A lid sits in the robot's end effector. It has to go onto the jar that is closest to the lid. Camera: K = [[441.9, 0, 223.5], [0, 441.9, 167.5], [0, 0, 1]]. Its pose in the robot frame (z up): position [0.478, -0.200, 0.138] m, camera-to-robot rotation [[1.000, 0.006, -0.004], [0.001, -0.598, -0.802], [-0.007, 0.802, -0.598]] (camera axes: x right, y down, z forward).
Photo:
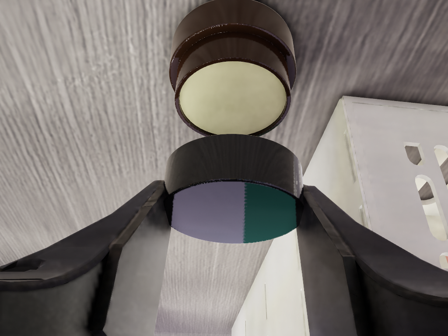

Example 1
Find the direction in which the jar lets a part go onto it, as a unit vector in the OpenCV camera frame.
[0.01, -0.80, 0.60]

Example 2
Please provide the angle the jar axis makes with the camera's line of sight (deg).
45

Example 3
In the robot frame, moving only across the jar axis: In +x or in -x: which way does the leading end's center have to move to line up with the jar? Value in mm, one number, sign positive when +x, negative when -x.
-0.3

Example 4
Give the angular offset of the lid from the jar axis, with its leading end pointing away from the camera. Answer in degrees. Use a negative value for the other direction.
-5

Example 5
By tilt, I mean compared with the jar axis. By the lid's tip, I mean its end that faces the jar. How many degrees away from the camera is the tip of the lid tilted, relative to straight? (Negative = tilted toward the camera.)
-5°

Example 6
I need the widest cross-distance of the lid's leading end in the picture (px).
136

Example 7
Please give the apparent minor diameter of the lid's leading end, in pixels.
71

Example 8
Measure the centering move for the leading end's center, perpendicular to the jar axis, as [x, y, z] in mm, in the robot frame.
[-0.3, 10.3, 0.0]

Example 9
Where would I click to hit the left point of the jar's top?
(174, 104)

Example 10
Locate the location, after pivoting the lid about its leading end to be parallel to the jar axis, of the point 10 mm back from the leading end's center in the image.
(233, 199)

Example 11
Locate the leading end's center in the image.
(233, 173)

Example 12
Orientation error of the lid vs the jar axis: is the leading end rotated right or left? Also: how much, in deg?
1° right

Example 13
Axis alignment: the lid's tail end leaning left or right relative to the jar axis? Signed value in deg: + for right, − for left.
-1

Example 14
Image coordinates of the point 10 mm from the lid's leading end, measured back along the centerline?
(232, 200)

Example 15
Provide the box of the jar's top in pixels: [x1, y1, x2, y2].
[173, 57, 291, 141]

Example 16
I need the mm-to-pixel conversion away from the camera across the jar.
2.1

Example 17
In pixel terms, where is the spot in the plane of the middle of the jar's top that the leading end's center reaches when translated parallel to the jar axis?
(233, 124)

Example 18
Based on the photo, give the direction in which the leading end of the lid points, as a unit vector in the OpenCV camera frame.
[0.03, -0.85, 0.53]

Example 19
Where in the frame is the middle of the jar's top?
(232, 104)

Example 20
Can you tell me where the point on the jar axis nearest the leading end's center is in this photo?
(233, 154)

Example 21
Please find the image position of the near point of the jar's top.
(232, 57)

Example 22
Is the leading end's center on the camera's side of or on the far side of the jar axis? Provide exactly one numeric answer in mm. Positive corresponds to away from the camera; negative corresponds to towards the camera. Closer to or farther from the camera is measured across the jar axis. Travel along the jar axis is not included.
10.3

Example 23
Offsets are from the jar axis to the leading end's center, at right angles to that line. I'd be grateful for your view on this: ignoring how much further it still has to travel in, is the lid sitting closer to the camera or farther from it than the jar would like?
farther

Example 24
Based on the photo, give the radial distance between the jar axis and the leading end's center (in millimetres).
10.3
